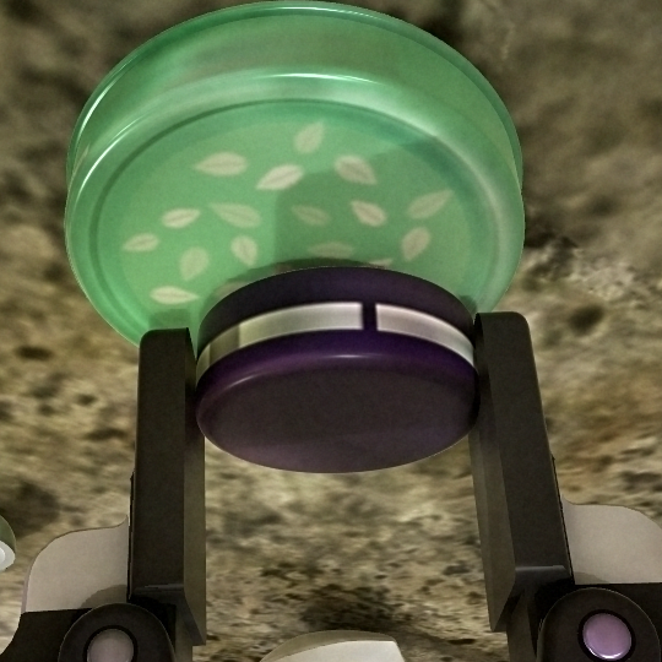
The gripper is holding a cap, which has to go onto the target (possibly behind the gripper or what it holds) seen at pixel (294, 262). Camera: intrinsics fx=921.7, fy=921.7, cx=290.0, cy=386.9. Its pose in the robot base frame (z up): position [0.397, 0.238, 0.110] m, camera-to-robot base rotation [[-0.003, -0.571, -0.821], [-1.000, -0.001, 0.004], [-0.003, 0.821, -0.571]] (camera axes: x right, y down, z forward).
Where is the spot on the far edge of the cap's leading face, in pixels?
[333, 397]
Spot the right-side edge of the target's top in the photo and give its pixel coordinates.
[523, 258]
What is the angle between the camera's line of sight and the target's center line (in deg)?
47.5
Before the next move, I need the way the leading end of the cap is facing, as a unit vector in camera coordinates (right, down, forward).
[-0.01, -0.90, 0.43]
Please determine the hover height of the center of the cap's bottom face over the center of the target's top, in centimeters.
1.28
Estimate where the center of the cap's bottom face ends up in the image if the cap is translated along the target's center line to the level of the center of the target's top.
[333, 272]
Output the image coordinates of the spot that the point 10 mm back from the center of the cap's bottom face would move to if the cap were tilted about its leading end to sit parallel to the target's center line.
[336, 396]
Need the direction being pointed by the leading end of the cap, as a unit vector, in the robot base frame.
[0.16, 0.01, -0.99]
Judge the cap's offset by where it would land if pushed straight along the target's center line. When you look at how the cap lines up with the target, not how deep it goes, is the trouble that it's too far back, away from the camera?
Yes
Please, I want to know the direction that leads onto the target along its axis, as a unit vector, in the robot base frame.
[0.00, 0.00, -1.00]
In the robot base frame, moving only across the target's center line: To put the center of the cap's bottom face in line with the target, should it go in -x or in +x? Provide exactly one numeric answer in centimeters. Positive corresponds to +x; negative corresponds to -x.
+0.23
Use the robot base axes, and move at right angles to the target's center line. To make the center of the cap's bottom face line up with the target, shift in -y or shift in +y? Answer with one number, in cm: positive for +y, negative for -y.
+0.59
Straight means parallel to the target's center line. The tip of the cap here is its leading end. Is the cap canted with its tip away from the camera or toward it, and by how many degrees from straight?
Tip toward the camera, 9.1°
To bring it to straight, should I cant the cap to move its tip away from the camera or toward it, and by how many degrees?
Tip away from the camera, 9.1°
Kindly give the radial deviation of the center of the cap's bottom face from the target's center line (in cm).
0.63
